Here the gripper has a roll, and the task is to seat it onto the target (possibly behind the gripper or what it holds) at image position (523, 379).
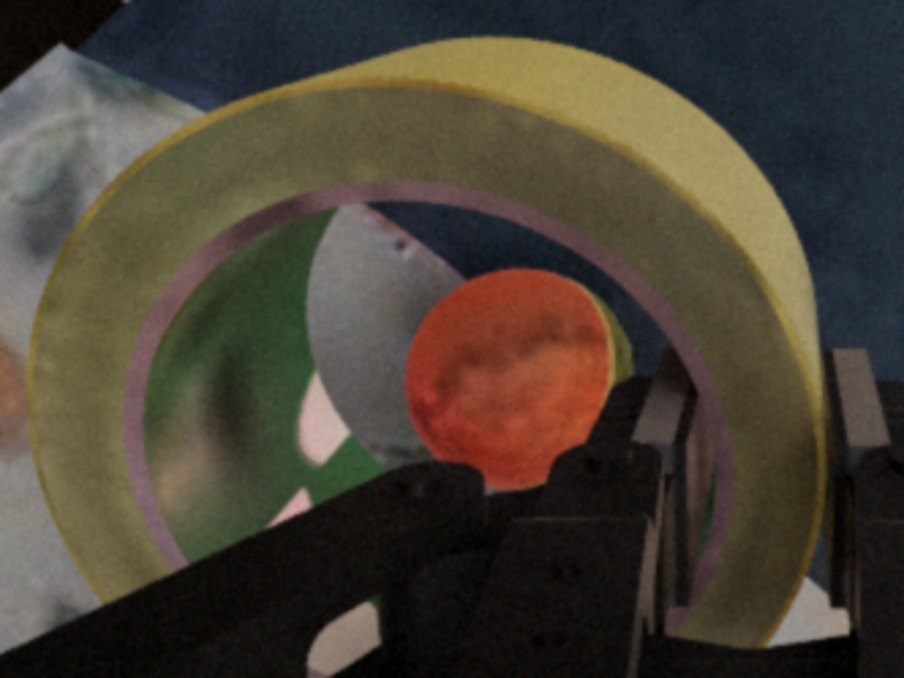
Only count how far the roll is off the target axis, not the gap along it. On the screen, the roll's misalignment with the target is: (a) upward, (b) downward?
(a) upward

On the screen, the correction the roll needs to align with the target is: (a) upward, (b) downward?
(b) downward

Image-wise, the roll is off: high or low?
High

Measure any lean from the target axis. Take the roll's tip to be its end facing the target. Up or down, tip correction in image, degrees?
Down 24.0°

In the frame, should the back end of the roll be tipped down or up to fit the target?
up

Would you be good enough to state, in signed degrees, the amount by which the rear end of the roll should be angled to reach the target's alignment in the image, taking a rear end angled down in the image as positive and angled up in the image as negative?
-24.0°

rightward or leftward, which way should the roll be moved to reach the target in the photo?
rightward

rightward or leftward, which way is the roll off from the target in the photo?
leftward

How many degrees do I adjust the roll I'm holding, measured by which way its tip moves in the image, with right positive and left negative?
-14.2°
